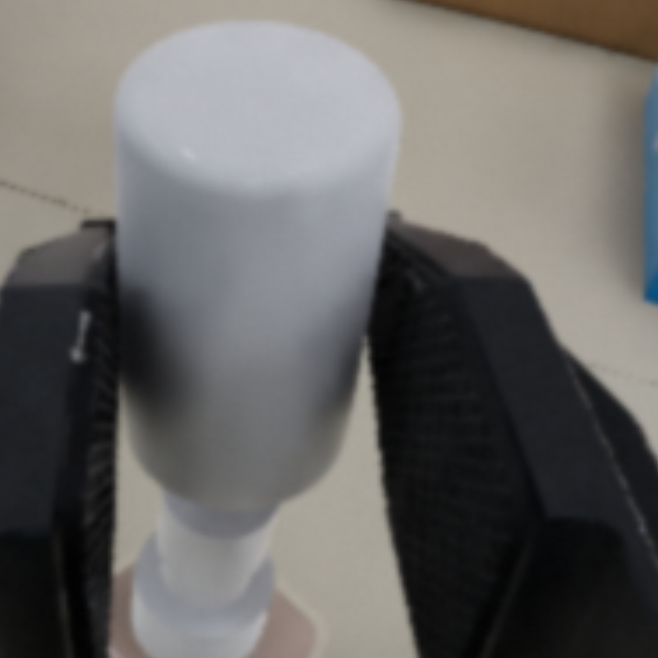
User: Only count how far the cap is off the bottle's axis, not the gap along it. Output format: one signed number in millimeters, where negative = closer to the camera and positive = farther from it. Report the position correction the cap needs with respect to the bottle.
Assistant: 2.1

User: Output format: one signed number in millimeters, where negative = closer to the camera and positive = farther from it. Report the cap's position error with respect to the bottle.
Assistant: -2.1

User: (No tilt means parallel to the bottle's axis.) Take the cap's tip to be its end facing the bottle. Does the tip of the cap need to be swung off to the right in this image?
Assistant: No.

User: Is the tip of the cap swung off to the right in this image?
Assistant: Yes.
